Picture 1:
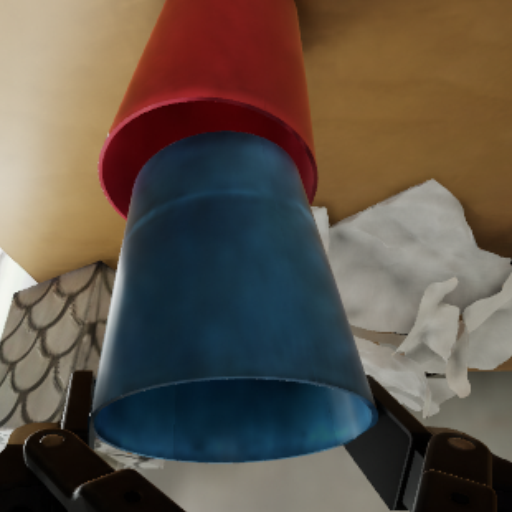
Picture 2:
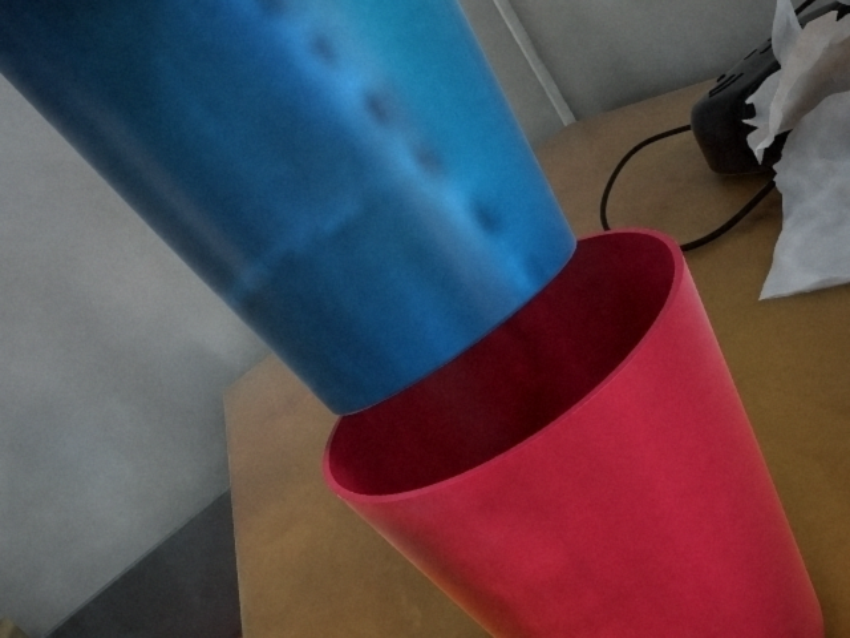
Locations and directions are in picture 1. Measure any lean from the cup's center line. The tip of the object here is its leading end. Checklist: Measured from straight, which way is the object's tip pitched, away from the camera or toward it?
The tip is pitched 2° away from the camera.
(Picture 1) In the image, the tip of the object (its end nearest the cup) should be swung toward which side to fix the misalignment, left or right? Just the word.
right
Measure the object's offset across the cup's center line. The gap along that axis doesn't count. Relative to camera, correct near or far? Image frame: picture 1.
Far
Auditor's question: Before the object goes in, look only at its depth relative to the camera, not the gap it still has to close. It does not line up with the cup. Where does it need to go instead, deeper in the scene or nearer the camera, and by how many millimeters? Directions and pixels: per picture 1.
Deeper in the scene, 3.7 mm
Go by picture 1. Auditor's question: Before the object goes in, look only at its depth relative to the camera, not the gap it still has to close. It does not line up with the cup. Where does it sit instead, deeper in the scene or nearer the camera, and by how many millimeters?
Nearer the camera, 3.7 mm
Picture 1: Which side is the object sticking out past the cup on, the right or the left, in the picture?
right
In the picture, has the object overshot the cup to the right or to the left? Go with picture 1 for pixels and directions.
It has overshot to the right.
